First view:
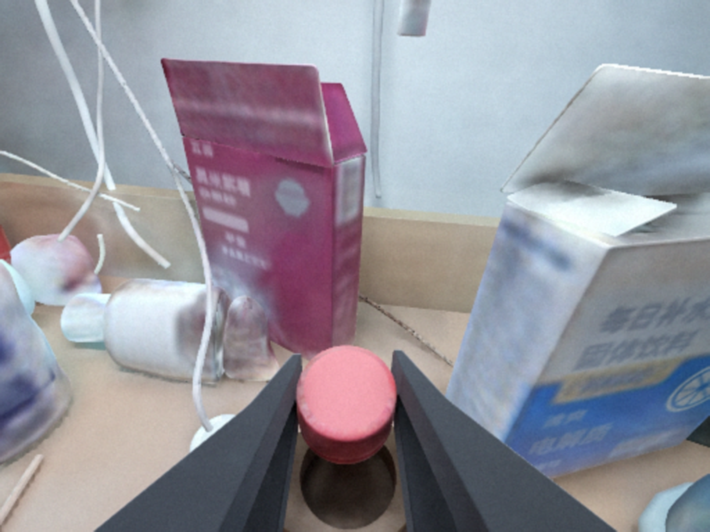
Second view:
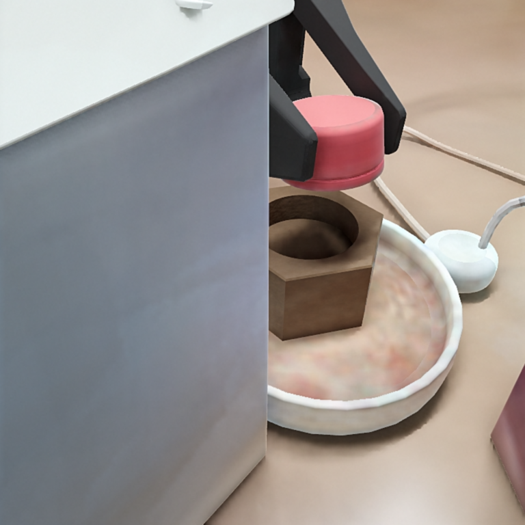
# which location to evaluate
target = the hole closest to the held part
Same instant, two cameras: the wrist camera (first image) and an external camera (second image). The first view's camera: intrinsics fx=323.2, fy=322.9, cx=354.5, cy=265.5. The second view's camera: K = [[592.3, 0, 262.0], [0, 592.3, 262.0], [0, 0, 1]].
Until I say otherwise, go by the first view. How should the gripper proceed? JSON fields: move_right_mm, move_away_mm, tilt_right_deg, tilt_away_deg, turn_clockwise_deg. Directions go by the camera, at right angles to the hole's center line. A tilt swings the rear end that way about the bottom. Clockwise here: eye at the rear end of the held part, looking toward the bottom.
{"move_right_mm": 2.1, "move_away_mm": -6.4, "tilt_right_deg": 0, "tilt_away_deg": 10, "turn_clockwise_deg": 0}
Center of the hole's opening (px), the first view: (348, 471)
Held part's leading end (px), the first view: (345, 412)
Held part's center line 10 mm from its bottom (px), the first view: (346, 398)
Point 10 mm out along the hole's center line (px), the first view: (349, 456)
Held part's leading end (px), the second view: (329, 167)
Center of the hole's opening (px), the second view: (306, 225)
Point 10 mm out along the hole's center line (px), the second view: (308, 200)
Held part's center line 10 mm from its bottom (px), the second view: (329, 136)
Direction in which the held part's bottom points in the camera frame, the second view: [0.08, 0.83, 0.55]
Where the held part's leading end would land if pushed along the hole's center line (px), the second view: (323, 232)
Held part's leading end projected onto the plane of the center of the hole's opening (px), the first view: (343, 453)
